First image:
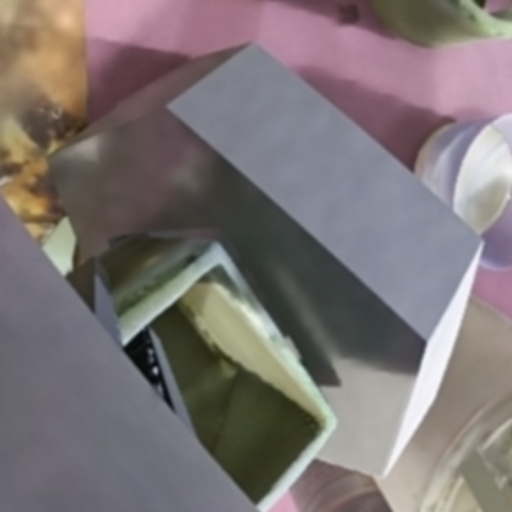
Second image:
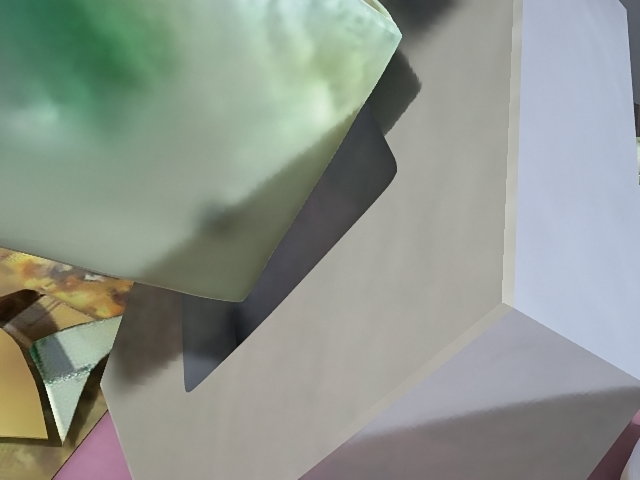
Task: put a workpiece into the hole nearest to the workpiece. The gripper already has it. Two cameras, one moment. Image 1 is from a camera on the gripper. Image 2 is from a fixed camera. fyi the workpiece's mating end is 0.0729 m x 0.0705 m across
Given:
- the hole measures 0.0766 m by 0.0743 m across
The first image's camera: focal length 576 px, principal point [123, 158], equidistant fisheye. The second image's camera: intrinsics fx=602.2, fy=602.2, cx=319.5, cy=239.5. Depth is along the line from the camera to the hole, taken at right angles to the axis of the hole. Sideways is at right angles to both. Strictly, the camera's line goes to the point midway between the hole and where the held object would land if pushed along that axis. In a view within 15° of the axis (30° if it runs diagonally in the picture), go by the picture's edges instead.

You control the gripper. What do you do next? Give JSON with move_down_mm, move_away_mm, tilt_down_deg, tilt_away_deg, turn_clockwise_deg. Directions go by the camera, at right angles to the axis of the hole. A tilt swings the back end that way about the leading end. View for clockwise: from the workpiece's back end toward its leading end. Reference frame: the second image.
{"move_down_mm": 21.1, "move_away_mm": 1.8, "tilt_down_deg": -9, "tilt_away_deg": -2, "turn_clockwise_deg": 3}
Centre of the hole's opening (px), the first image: [209, 320]
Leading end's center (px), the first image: [226, 322]
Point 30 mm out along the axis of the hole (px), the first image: [149, 380]
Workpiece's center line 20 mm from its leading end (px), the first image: [178, 365]
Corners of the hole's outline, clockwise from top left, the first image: [101, 235], [222, 226], [334, 414], [201, 380]
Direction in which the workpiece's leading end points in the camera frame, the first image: [0.75, -0.57, 0.33]
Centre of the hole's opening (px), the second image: [260, 195]
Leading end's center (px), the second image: [287, 110]
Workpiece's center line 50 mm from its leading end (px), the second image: [72, 17]
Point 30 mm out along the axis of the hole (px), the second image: [152, 136]
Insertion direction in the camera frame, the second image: [0.76, 0.40, 0.52]
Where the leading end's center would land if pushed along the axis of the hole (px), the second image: [305, 122]
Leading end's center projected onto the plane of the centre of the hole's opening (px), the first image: [237, 309]
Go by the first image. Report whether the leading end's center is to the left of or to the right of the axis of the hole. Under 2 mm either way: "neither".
Right
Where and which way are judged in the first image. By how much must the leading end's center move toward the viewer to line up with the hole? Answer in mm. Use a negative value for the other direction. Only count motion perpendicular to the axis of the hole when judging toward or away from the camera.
-20.8
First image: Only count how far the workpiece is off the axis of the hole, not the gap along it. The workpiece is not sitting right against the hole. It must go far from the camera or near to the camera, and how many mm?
Far from the camera, by 20.8 mm.
